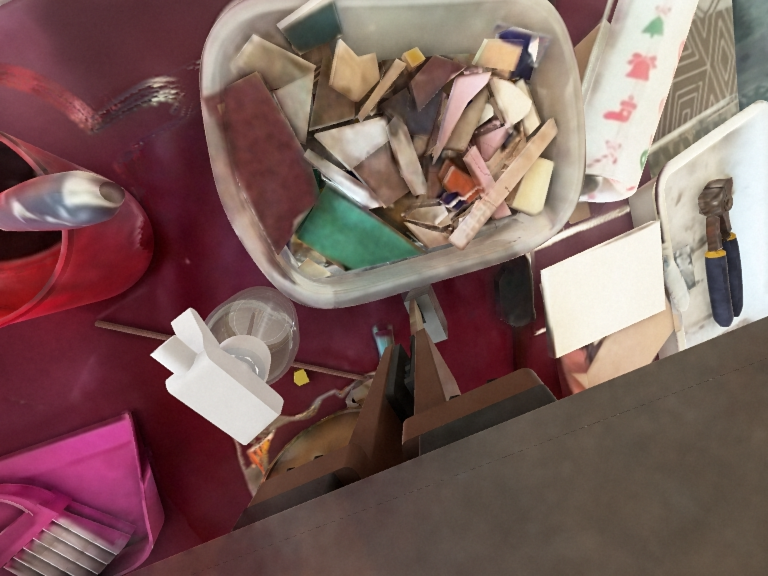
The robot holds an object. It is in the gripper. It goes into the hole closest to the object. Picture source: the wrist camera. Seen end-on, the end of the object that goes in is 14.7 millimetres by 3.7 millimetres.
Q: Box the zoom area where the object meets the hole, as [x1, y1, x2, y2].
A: [350, 260, 450, 360]
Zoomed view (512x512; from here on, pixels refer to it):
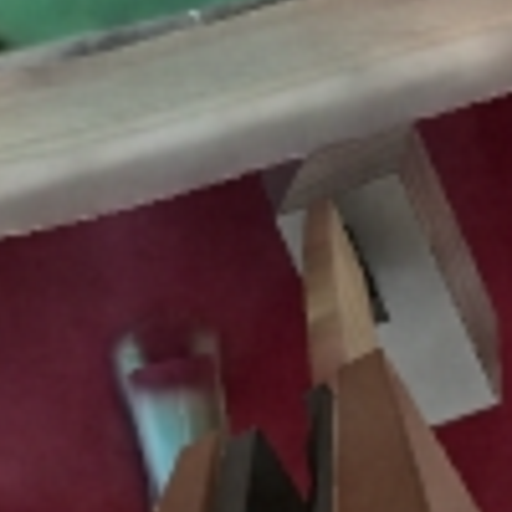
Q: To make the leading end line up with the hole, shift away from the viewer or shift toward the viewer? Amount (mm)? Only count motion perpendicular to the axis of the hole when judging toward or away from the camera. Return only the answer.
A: 5 mm away
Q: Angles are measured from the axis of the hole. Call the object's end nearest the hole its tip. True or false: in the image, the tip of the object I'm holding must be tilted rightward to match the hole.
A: True
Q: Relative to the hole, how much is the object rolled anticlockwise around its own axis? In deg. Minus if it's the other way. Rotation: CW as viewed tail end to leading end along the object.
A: -1
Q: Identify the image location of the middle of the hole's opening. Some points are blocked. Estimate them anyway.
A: (355, 277)
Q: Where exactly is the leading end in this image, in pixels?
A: (334, 239)
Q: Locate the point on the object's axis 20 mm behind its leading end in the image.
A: (338, 283)
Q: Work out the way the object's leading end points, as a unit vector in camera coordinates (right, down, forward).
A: [0.08, -0.22, 0.97]
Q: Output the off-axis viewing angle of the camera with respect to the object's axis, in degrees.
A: 17
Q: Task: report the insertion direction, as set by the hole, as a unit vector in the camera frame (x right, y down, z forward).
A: [0.20, -0.20, 0.96]
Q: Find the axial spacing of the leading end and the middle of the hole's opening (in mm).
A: 2
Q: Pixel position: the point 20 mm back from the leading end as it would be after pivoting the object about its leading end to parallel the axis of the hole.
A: (319, 280)
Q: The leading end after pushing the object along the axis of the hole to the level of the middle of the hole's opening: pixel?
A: (336, 235)
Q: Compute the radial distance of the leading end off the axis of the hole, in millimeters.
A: 7
